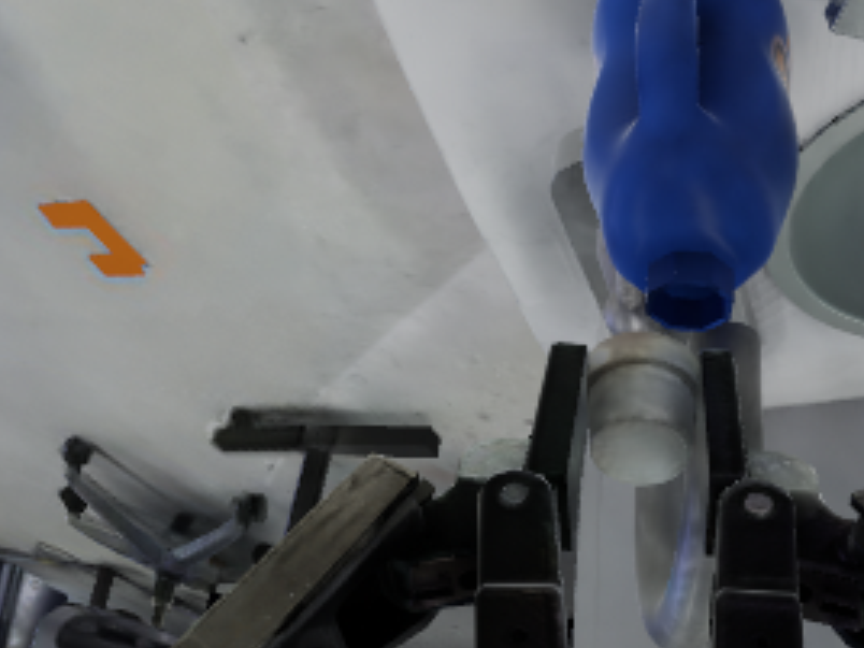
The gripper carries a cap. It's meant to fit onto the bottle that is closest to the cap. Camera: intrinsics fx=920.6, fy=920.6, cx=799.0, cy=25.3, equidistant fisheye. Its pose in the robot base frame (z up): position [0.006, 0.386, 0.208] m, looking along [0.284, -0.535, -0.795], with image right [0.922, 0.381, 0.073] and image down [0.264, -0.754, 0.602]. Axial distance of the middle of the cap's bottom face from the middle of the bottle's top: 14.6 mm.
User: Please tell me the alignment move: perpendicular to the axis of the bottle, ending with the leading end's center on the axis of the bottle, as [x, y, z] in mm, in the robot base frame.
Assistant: [7.8, 7.5, 0.0]
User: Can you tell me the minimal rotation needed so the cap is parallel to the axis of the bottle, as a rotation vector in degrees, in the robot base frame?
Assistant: [19, 5, 0]
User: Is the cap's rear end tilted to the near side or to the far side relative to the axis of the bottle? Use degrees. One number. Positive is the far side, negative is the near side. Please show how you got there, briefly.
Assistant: If it were straight, the cap would be seen about 59° from end-on
It's seen about 39° from end-on
Its rear end leans 59 - 39 = 20° to the near side, so its leading end points to the far side
So: -20
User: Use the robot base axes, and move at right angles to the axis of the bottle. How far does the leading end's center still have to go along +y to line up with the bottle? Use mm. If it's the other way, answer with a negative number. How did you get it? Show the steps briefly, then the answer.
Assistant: Move right ≈ 9.5 mm, along [0.96, 0.27, 0.00]
Move to the far side ≈ -5.1 mm, along [0.27, -0.96, 0.00]
y: 9.5 × 0.27 + -5.1 × -0.96 = 7.5 mm
So: 7.5
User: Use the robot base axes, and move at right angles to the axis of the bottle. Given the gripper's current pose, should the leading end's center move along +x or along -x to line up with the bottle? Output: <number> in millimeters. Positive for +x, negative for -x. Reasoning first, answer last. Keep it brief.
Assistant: Move right ≈ 9.5 mm, along [0.96, 0.27, 0.00]
Move to the far side ≈ -5.1 mm, along [0.27, -0.96, 0.00]
x: 9.5 × 0.96 + -5.1 × 0.27 = 7.7 mm
So: 7.7
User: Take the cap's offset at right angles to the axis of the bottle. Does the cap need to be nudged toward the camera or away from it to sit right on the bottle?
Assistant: Toward it
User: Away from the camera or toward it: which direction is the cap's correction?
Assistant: Toward the camera.
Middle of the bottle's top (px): (689, 307)
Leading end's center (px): (642, 376)
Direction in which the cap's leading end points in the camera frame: [-0.11, -0.30, 0.95]
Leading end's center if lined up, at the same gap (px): (689, 364)
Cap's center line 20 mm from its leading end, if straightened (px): (639, 461)
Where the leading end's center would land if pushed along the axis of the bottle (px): (644, 319)
